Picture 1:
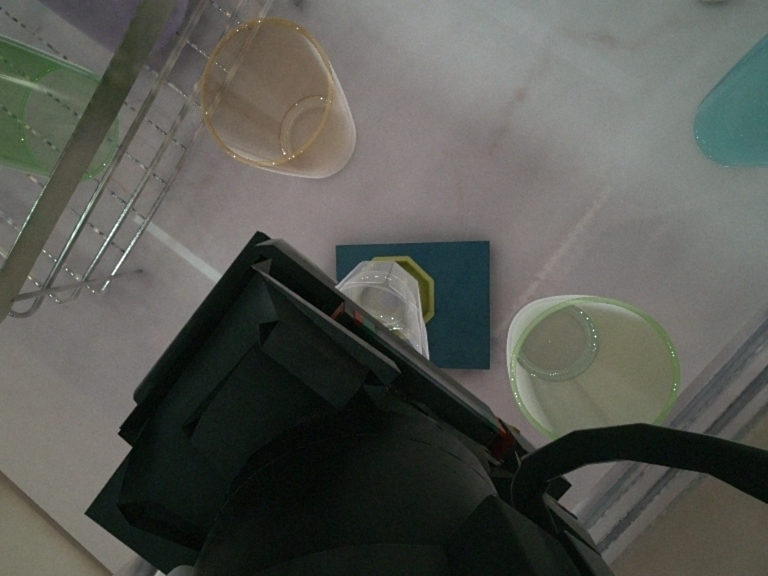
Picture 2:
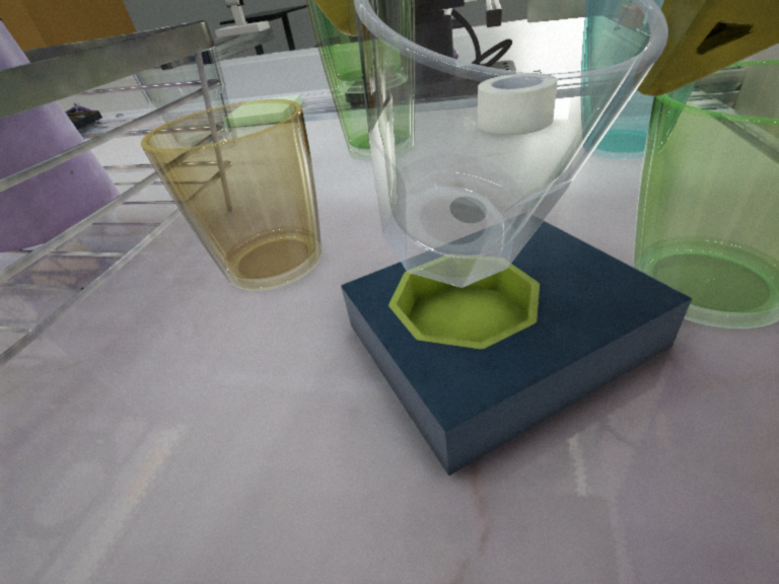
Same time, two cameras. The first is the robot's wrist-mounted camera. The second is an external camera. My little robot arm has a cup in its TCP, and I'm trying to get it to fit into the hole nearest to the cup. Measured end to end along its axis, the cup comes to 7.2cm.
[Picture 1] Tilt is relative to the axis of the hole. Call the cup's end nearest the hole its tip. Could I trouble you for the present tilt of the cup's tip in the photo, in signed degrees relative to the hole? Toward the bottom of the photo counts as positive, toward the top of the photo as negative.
-21°
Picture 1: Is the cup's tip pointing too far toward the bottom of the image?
No
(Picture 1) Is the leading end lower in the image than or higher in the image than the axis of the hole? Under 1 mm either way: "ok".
Higher
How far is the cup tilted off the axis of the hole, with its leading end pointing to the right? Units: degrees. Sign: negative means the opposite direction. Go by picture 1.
-1
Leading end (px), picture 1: (381, 295)
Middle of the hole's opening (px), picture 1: (392, 298)
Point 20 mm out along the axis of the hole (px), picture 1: (386, 301)
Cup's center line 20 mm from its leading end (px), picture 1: (375, 311)
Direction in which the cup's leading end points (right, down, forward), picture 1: [0.15, -0.43, 0.89]
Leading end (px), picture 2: (449, 232)
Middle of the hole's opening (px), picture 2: (463, 294)
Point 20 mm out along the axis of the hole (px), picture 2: (462, 250)
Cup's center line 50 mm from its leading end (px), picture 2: (483, 98)
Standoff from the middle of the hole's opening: 26.1 mm
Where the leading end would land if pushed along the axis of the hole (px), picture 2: (452, 290)
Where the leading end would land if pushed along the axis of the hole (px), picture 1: (388, 291)
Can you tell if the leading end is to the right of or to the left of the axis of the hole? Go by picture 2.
Left
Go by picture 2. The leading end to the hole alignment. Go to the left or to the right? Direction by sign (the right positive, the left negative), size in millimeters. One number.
4.3
